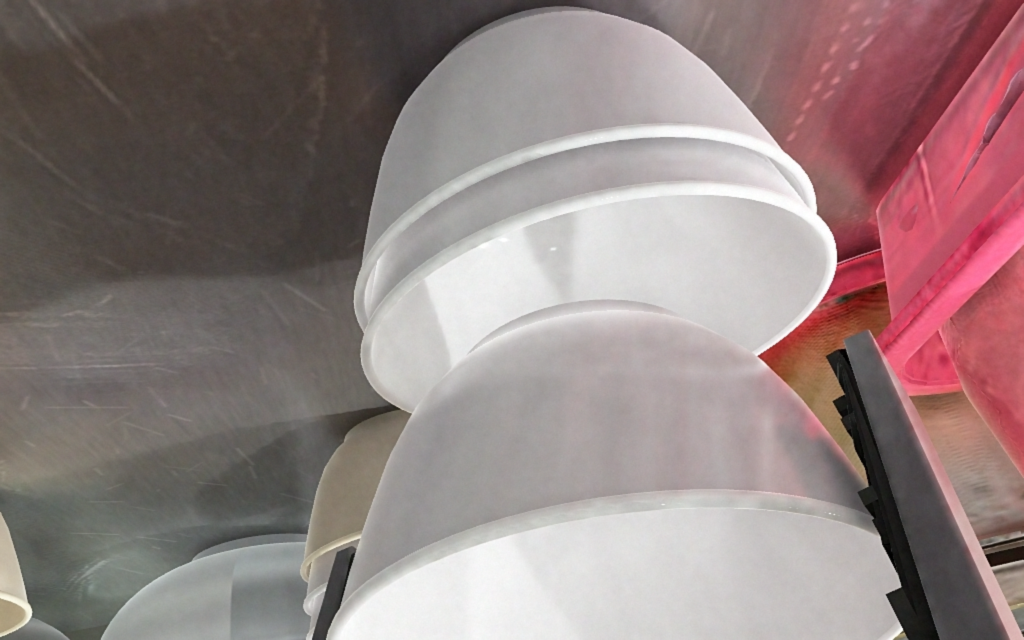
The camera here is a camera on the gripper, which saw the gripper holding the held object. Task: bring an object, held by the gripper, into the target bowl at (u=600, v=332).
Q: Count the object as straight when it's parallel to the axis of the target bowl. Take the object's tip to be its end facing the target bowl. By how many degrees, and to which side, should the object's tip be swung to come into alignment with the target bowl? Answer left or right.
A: 4 degrees, left

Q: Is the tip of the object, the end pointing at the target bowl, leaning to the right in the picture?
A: Yes

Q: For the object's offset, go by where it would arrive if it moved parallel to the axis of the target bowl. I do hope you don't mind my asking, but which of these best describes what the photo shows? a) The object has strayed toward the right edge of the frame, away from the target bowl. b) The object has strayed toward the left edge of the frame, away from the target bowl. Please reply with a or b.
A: b

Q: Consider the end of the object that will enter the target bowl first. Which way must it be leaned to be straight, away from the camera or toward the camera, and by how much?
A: Toward the camera, 13°

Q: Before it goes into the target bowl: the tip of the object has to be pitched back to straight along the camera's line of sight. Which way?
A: Toward the lens

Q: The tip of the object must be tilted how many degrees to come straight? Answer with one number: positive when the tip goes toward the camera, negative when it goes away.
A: +13°
